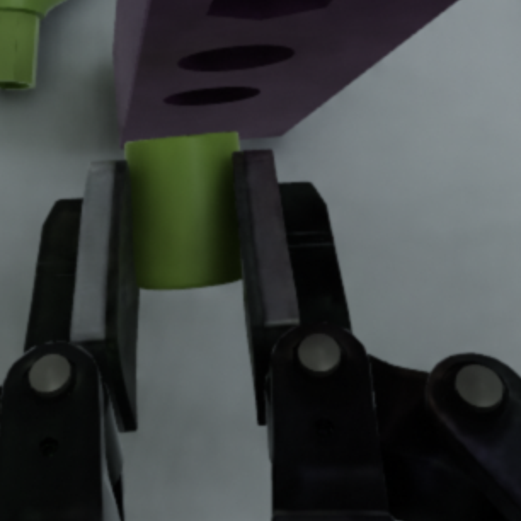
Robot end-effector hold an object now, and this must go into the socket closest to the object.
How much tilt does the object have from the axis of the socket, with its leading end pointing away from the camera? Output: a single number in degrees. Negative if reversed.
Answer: -6.0
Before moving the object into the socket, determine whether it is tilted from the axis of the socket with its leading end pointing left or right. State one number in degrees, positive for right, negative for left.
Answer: -0.4
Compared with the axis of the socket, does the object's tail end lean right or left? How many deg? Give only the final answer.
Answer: 0.4° right
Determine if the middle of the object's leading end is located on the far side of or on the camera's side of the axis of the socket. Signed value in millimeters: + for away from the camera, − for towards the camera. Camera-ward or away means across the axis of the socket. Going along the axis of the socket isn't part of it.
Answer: -2.0
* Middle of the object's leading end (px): (181, 136)
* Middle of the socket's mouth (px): (235, 58)
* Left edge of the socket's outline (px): (176, 64)
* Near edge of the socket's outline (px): (236, 45)
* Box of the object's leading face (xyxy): [123, 130, 237, 142]
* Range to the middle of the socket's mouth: 17.3 cm
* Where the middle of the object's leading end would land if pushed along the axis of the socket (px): (174, 62)
